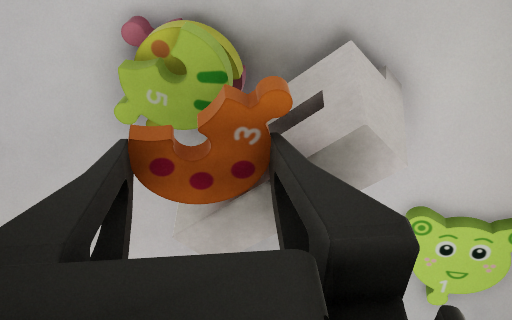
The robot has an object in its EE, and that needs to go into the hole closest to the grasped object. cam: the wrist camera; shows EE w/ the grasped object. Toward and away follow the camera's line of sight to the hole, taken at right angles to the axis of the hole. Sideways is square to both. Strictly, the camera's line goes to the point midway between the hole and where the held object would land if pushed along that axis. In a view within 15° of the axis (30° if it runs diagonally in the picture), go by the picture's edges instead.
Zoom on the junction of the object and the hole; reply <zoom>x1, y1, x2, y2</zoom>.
<zoom>30, 0, 330, 300</zoom>
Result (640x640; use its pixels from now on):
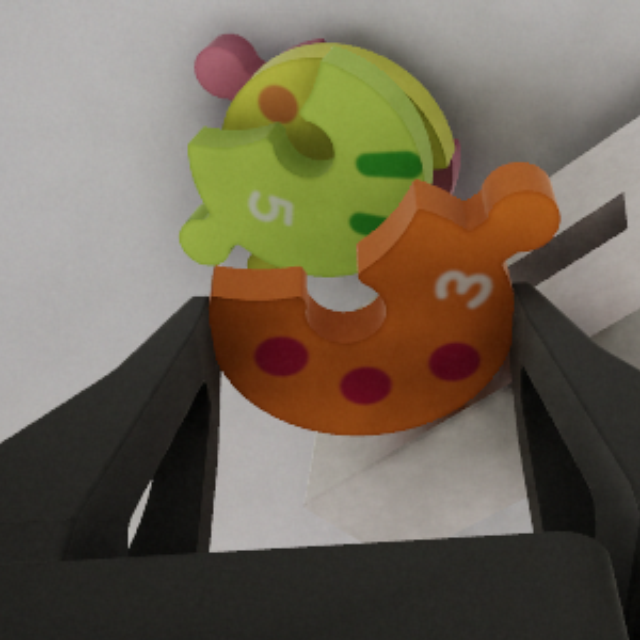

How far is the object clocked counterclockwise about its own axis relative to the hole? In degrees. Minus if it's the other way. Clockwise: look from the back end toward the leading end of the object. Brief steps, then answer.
Across its leading end, its midline runs from (412, 418) to (489, 373)
Matched to the hole, that would run from (412, 412) to (489, 378)
So it's rolled about 9° counterclockwise
Final answer: 9

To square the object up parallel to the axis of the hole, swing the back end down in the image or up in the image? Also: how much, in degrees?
6° down

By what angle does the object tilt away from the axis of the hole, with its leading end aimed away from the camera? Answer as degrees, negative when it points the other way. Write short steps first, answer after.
If it were straight, the object would be seen about 58° from end-on
It's seen about 53° from end-on
Its back end leans 58 - 53 = 5° closer to the camera, so its leading end points farther from the camera
Final answer: 5

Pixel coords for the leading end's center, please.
(450, 396)

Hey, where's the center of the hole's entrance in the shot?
(515, 280)

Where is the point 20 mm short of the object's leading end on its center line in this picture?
(380, 329)

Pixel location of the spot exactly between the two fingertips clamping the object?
(364, 319)

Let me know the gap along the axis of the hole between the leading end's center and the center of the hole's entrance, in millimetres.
1.3

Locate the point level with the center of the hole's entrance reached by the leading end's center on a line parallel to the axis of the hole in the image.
(455, 399)

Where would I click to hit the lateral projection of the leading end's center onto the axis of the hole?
(510, 276)
